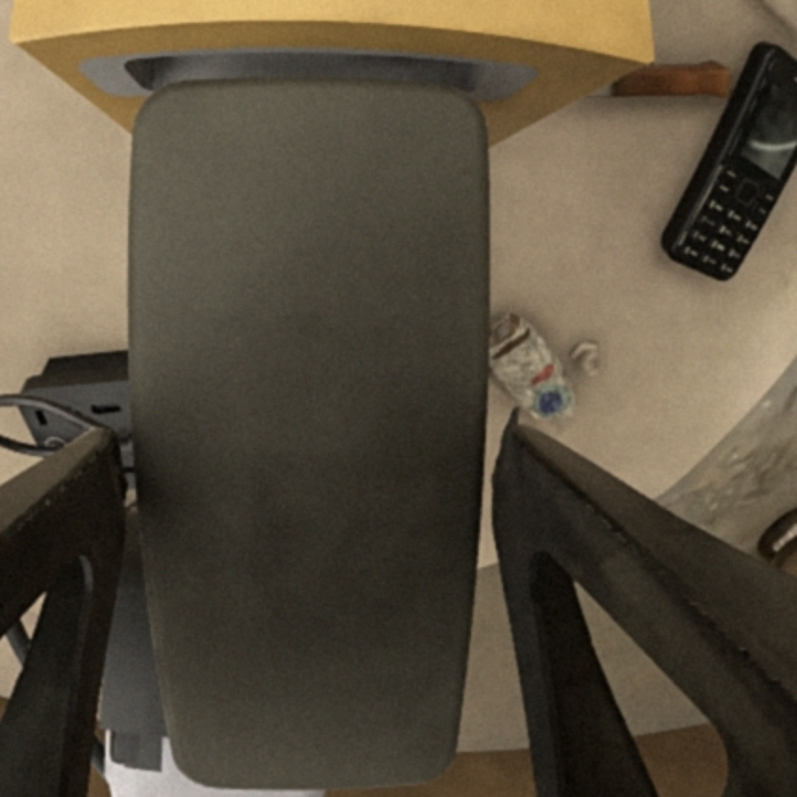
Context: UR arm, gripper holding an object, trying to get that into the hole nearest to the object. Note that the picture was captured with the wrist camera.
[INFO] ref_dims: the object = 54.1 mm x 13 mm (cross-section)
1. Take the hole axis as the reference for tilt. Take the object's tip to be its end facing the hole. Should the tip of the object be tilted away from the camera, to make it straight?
No
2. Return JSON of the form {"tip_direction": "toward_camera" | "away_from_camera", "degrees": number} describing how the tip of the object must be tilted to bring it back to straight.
{"tip_direction": "toward_camera", "degrees": 4.2}
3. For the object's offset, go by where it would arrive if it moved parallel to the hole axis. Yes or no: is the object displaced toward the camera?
Yes
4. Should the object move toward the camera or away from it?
away
